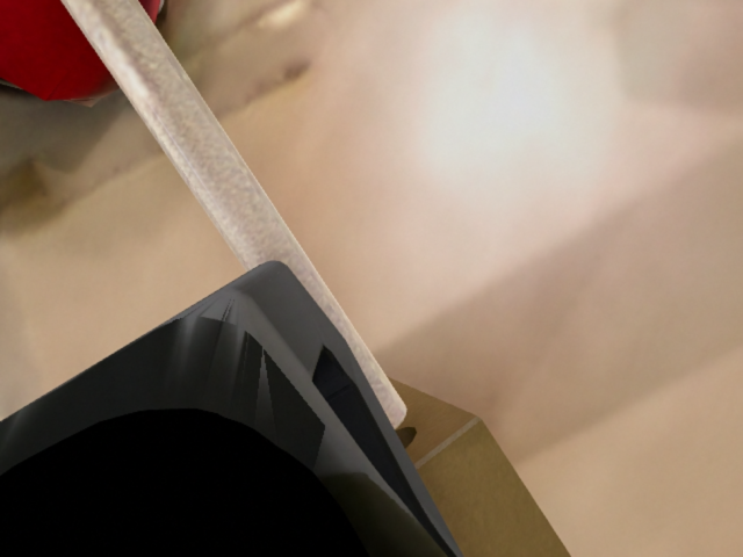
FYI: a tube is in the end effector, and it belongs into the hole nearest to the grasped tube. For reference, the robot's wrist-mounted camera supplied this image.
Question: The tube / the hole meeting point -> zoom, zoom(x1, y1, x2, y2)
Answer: zoom(340, 360, 470, 490)
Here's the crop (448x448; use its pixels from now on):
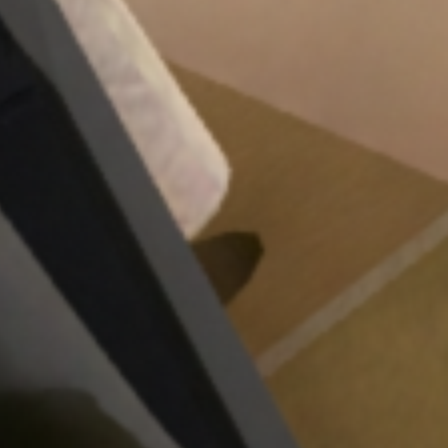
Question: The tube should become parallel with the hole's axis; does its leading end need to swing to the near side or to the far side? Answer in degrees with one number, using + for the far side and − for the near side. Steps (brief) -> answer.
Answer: If it were straight, the tube would be seen about 72° from end-on
It's seen about 68° from end-on
Its back end leans 72 - 68 = 4° to the near side, so its leading end points to the far side
So: -4
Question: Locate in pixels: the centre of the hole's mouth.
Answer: (158, 308)
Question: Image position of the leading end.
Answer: (156, 225)
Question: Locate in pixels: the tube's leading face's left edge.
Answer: (76, 281)
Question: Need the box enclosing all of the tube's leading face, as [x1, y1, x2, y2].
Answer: [75, 165, 237, 288]
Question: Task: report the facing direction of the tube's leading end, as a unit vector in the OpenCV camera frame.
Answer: [0.53, 0.82, 0.23]
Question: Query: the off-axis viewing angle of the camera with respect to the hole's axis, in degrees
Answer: 71
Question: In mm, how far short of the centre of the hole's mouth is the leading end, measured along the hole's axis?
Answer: 1.5 mm
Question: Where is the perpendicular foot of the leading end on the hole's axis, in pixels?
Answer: (134, 273)
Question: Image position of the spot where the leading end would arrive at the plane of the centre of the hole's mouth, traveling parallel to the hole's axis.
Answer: (179, 259)
